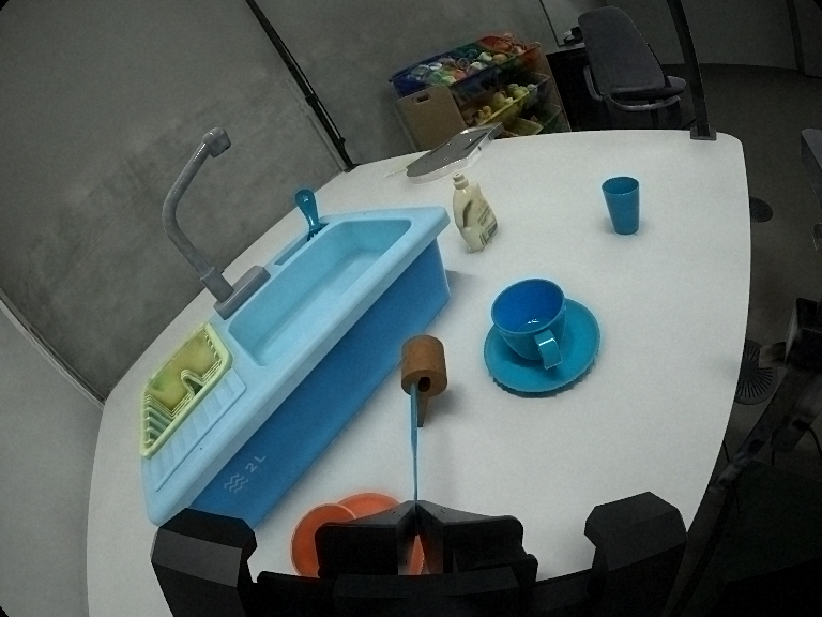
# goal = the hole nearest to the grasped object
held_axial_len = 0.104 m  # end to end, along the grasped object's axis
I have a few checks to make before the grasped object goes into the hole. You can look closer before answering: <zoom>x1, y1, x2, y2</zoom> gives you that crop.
<zoom>370, 350, 480, 460</zoom>
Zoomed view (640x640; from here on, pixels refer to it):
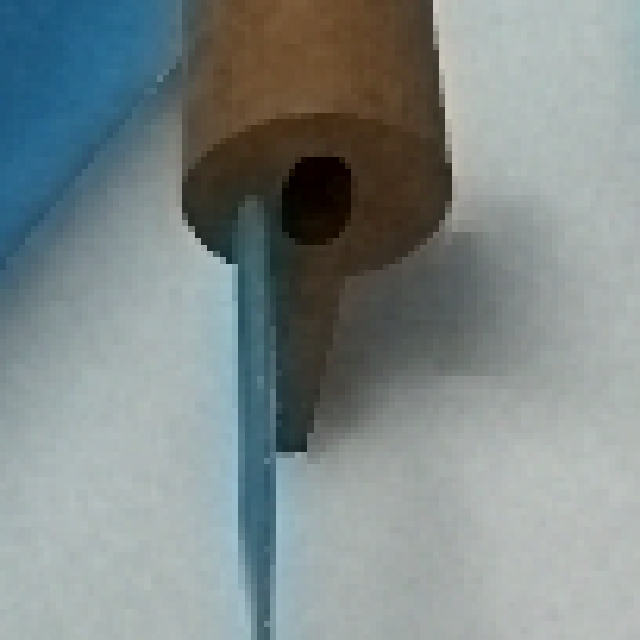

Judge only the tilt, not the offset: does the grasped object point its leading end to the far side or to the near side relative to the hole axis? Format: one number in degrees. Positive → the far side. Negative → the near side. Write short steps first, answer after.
Leading end at [251, 205]
50 mm back along its center line: [258, 583]
If it were straight, that would be at [260, 581]
The difference has a component of 1.3 px to the far side
At about 4.51 px/mm, that's 1.3 / 4.51 = 0.3 mm
Its rear end leans asin(0.3 / 50) = 0° that way
Answer: 0

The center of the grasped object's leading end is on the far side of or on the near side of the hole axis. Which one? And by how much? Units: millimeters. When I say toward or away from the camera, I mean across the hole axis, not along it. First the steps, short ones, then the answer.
Leading end at [251, 205], hole at [317, 201]
Gap along the axis ≈ 1.6 mm
Pushed straight in, it lands at [251, 194]
Its miss has a component of 9.2 px to the near side
Scale that way ≈ 5.28 px/mm
Offset = 9.2 / 5.28 = 1.7 mm
Answer: 1.7 mm to the near side

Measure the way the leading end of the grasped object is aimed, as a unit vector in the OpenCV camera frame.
[-0.01, -0.63, 0.78]

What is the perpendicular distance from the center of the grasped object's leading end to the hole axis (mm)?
7.9
